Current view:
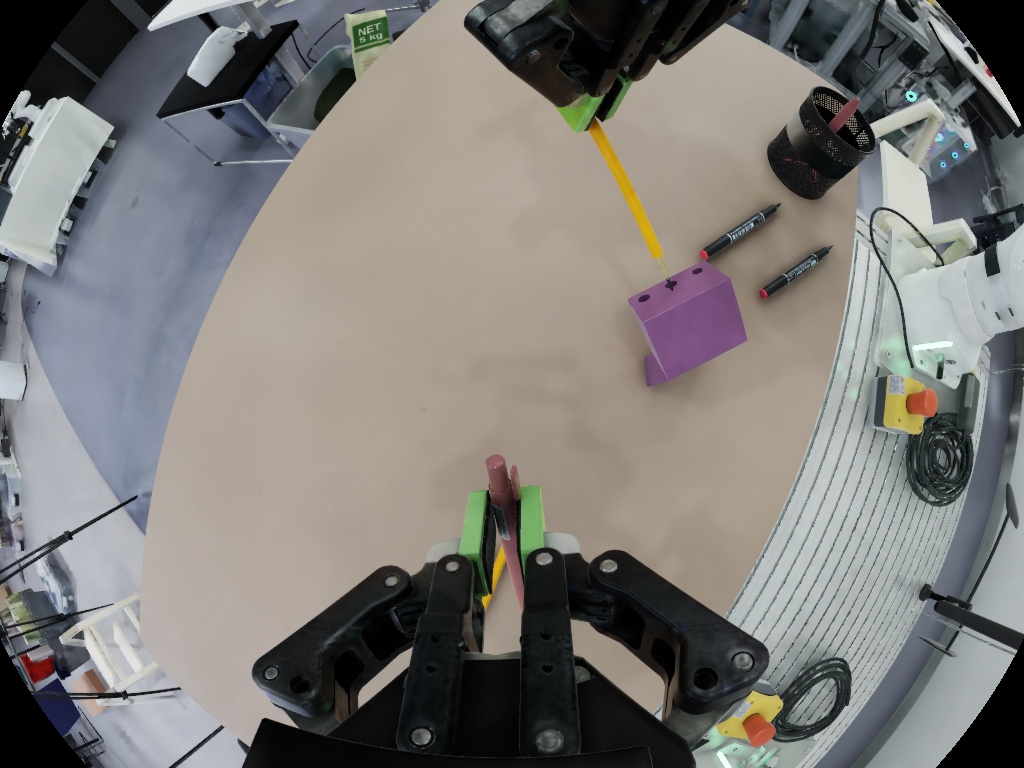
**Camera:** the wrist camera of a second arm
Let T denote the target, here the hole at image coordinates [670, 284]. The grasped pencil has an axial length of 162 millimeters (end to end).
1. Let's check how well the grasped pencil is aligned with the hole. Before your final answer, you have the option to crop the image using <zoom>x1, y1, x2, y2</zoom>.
<zoom>620, 230, 720, 330</zoom>
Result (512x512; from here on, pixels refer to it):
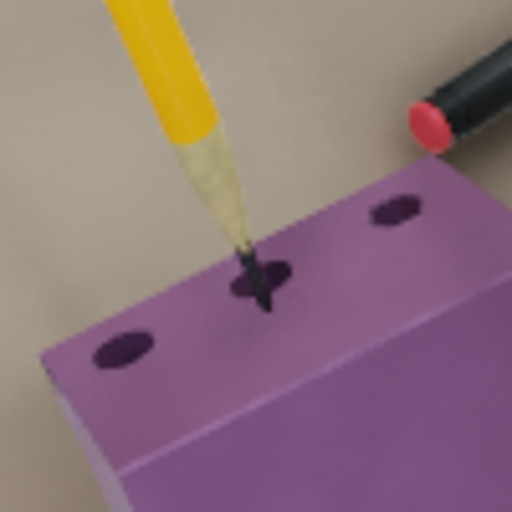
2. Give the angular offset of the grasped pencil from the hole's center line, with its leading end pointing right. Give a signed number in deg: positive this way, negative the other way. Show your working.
Leading end at (269, 310)
30 mm back along its center line: (181, 100)
If it were straight, that would be at (179, 103)
The difference has a component of 2.5 px right
At about 8.2 px/mm, that's 2.5 / 8.2 = 0.3 mm
Its tail end leans asin(0.3 / 30) = 1° that way, so its leading end points left
=> -1
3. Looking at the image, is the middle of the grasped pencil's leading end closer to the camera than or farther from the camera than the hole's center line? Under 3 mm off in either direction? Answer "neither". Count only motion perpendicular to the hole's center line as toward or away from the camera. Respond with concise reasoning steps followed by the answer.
Leading end at (269, 310), hole at (260, 279)
Gap along the axis ≈ 0.1 mm
Pushed straight in, it lands at (269, 311)
Its miss has a component of 32.8 px closer to the camera
Scale that way ≈ 3.6 px/mm
Offset = 32.8 / 3.6 = 9.1 mm
=> closer
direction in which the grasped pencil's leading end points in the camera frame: [0.51, 0.73, 0.46]
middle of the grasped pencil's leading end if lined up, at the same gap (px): (260, 279)
